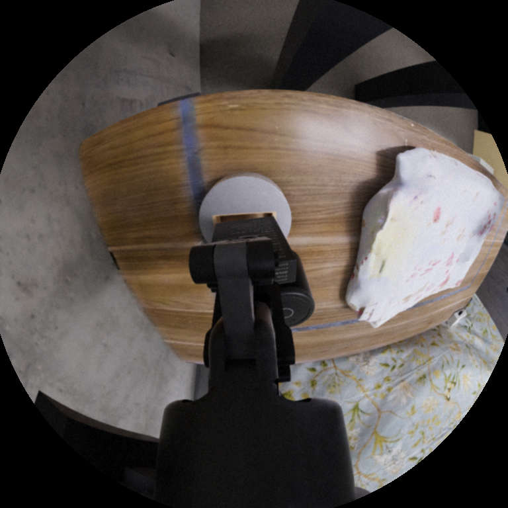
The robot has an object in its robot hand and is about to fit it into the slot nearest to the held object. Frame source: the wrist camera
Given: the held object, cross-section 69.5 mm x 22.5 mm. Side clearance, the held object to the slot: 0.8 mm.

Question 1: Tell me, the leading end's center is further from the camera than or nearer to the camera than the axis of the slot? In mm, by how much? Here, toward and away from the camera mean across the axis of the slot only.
0.3 mm nearer
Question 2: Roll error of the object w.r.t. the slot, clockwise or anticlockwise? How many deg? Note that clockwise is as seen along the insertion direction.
2° anticlockwise
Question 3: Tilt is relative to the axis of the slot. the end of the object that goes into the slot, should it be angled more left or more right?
right
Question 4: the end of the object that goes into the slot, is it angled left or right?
left
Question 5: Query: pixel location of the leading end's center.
[245, 227]
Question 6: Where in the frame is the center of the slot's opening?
[244, 222]
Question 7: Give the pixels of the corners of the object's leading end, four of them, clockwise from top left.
[215, 223], [273, 215], [274, 232], [218, 240]
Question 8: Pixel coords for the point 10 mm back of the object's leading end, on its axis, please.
[246, 231]
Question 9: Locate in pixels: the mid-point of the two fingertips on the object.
[251, 259]
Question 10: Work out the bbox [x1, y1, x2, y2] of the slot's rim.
[215, 212, 272, 233]
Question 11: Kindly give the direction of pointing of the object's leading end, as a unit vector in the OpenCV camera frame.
[-0.10, -0.54, 0.84]
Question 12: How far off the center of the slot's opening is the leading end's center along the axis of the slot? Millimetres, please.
Unclear at this size: about 8 to 32 mm. A closer look would settle it.
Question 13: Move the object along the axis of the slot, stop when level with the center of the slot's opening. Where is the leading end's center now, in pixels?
[246, 222]
